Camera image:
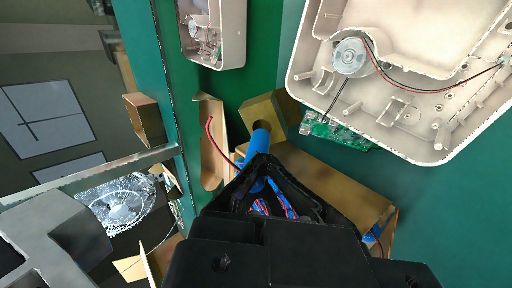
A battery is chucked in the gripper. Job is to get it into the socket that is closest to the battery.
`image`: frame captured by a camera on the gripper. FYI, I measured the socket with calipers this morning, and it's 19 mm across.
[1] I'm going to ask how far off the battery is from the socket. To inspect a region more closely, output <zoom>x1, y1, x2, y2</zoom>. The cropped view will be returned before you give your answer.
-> <zoom>220, 70, 320, 170</zoom>
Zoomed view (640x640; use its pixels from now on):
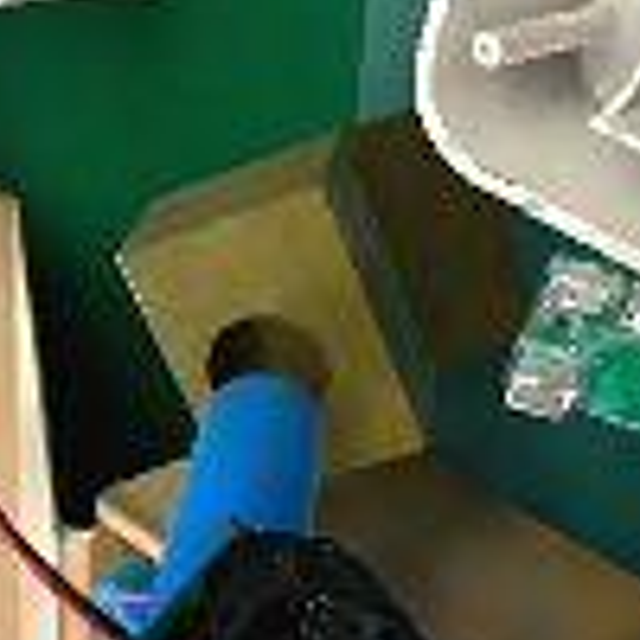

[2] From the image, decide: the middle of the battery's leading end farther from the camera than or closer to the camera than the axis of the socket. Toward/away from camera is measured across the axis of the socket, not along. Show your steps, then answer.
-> Leading end at (262, 426), socket at (267, 372)
Gap along the axis ≈ 6.5 mm
Pushed straight in, it lands at (269, 405)
Its miss has a component of 31.1 px farther from the camera
Scale that way ≈ 5.68 px/mm
Offset = 31.1 / 5.68 = 5.5 mm
Answer: Farther

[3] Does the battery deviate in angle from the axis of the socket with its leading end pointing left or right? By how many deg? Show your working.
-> Leading end at (262, 426)
20 mm back along its center line: (248, 498)
If it were straight, that would be at (240, 498)
The difference has a component of 7.2 px right
At about 7.3 px/mm, that's 7.2 / 7.3 = 1.0 mm
Its rear end leans asin(1.0 / 20) = 3° that way, so its leading end points left
Answer: Left, 3°

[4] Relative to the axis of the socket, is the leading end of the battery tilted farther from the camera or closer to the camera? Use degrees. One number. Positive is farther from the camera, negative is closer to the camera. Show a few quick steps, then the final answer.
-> Leading end at (262, 426)
20 mm back along its center line: (248, 498)
If it were straight, that would be at (240, 498)
The difference has a component of 2.3 px closer to the camera
At about 6.01 px/mm, that's 2.3 / 6.01 = 0.4 mm
Its rear end leans asin(0.4 / 20) = 1° that way, so its leading end points farther from the camera
Answer: +1
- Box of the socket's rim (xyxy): [206, 315, 329, 426]
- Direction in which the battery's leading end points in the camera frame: [0.12, -0.53, 0.84]
